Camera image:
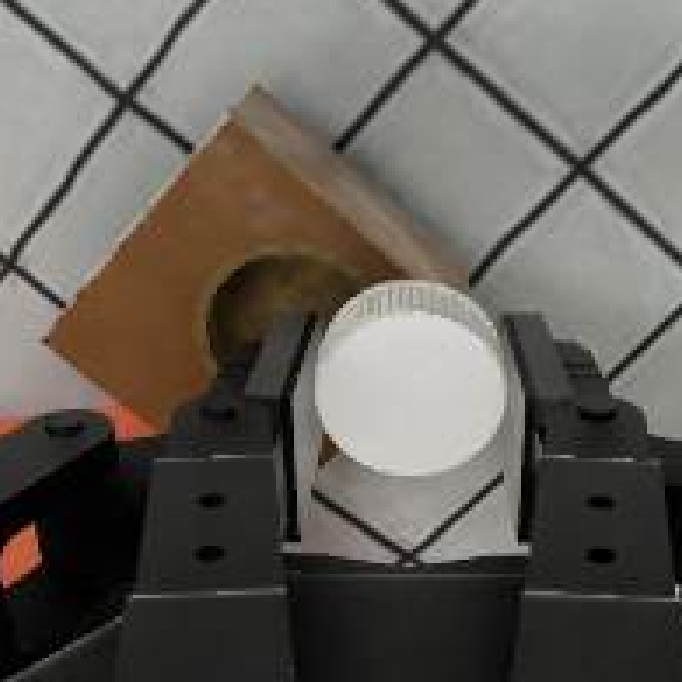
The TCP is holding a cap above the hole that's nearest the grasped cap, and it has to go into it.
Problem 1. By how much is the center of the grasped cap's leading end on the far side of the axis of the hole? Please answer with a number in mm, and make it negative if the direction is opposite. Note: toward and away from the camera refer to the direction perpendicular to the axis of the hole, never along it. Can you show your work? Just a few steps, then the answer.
Leading end at (410, 362), hole at (292, 334)
Gap along the axis ≈ 14.8 mm
Pushed straight in, it lands at (411, 321)
Its miss has a component of 28.8 px nearer to the camera
Scale that way ≈ 5.07 px/mm
Offset = 28.8 / 5.07 = 5.7 mm
So: -5.7
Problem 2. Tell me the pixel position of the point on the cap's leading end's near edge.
(424, 279)
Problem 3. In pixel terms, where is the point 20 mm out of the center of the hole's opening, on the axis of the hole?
(277, 391)
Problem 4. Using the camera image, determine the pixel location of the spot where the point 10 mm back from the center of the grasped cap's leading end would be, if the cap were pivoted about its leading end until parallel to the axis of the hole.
(410, 393)
